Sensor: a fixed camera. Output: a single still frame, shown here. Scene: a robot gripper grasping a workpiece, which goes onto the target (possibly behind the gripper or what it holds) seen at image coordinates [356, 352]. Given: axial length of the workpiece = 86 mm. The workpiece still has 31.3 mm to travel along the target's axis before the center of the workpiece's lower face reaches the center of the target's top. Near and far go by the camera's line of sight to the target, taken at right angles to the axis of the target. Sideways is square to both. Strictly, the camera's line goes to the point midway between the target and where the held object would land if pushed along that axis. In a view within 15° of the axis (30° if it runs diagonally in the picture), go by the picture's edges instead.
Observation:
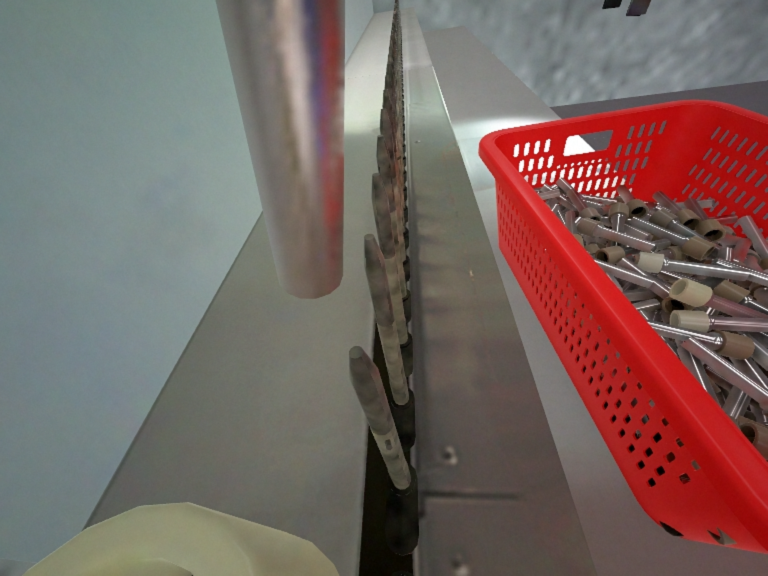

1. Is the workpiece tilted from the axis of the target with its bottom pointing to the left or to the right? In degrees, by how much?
11.5° left

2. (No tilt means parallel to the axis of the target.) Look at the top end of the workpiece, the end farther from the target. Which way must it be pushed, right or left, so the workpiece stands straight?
Left

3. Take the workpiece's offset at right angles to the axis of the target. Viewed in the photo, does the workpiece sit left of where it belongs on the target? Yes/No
Yes

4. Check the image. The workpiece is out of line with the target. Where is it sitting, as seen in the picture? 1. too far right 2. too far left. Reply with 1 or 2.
2

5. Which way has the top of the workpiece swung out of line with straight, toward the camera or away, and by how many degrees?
Toward the camera, 7.2°

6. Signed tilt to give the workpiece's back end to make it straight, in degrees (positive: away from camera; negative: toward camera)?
+7.2°
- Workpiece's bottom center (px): (311, 274)
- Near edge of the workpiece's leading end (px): (318, 298)
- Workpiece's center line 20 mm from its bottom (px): (300, 178)
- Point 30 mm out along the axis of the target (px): (326, 271)
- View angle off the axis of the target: 34.1°
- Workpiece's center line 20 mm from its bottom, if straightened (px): (269, 175)
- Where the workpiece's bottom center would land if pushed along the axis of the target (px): (346, 358)
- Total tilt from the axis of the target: 13.5°
